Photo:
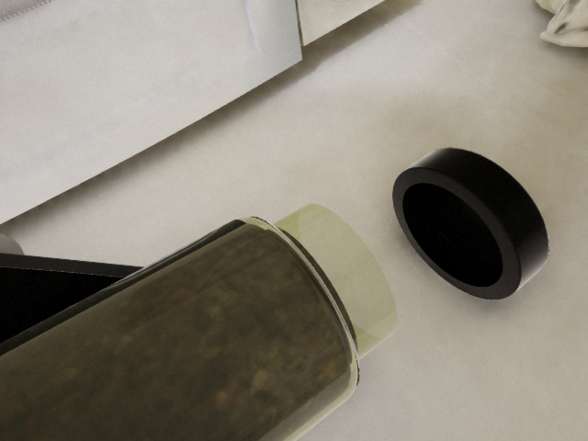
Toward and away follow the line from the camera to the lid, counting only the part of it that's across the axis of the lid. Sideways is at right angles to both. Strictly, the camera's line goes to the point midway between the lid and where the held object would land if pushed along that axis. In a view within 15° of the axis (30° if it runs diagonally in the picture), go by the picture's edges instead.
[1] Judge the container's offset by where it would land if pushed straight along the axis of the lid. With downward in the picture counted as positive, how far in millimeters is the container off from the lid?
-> -9 mm
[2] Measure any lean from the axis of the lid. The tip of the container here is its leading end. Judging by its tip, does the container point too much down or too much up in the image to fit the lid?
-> down
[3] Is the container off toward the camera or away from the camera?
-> toward the camera
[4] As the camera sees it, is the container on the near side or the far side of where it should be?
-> the near side
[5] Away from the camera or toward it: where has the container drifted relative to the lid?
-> Toward it
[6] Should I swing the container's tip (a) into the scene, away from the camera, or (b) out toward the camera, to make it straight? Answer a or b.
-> b
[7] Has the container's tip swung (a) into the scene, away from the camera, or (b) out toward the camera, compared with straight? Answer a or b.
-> a
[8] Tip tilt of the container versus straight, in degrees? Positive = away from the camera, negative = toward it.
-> +6.1°
